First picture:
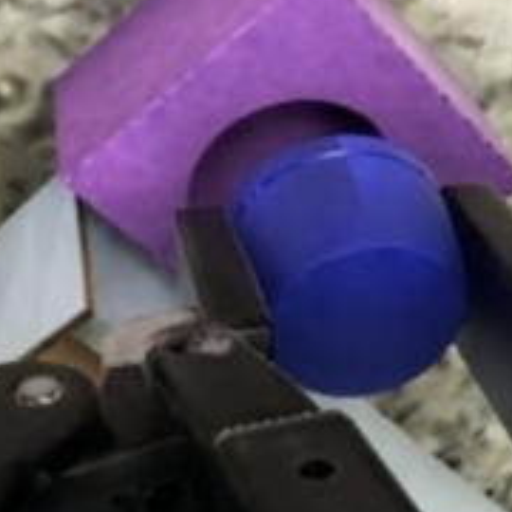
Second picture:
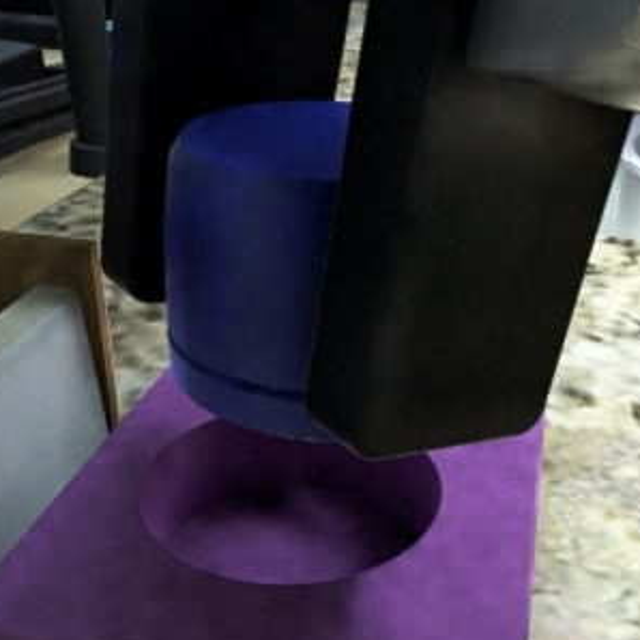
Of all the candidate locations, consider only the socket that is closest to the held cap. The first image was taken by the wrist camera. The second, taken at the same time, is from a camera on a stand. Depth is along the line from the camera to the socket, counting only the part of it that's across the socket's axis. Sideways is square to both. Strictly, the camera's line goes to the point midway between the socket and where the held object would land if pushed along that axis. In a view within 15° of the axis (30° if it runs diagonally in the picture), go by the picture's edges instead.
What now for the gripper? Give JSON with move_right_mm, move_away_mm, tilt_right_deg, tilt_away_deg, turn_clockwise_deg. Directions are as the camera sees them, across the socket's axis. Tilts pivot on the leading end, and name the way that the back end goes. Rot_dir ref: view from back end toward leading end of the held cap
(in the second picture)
{"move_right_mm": -4.5, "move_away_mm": -0.4, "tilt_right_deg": 0, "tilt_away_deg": 0, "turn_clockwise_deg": 0}
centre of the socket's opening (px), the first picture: (292, 191)
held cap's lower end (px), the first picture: (328, 225)
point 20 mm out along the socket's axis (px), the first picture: (320, 271)
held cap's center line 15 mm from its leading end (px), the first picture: (354, 292)
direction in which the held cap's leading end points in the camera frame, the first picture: [-0.08, -0.53, 0.84]
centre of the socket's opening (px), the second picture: (293, 482)
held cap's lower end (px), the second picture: (334, 360)
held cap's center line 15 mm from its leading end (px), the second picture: (333, 211)
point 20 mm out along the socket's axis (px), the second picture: (286, 313)
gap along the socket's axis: 15 mm
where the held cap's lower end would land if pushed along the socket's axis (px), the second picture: (334, 479)
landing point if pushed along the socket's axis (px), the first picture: (307, 168)
